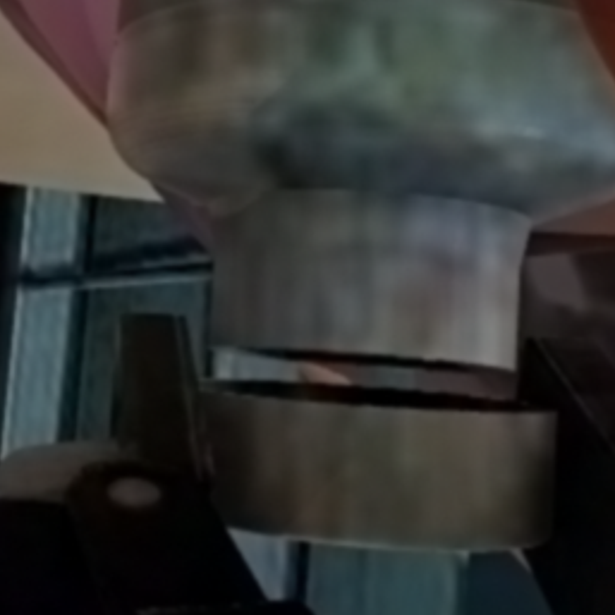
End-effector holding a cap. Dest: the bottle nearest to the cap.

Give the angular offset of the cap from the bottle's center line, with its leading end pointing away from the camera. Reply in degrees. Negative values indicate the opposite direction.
-5

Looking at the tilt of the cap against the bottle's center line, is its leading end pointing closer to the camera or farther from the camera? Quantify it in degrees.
5° closer

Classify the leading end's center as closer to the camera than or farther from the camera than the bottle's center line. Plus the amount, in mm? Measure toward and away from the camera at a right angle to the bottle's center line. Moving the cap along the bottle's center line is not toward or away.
Unclear from this view: probably between 9 mm closer and 12 mm farther. A closer look or another angle would help.

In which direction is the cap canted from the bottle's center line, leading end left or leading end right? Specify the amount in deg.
1° left

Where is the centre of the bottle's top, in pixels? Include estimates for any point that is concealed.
(358, 360)

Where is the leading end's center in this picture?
(357, 394)

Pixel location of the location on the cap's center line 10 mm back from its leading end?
(353, 491)

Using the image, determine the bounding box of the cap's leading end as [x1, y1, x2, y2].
[169, 378, 557, 413]

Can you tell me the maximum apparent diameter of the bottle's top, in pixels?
305

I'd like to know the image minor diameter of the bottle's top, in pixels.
15

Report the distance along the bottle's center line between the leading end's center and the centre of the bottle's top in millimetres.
3 mm

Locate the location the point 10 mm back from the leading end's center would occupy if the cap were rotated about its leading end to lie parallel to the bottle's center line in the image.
(352, 491)

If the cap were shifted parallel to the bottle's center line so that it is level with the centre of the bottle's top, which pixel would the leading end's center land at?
(359, 361)

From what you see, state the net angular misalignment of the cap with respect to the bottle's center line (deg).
5
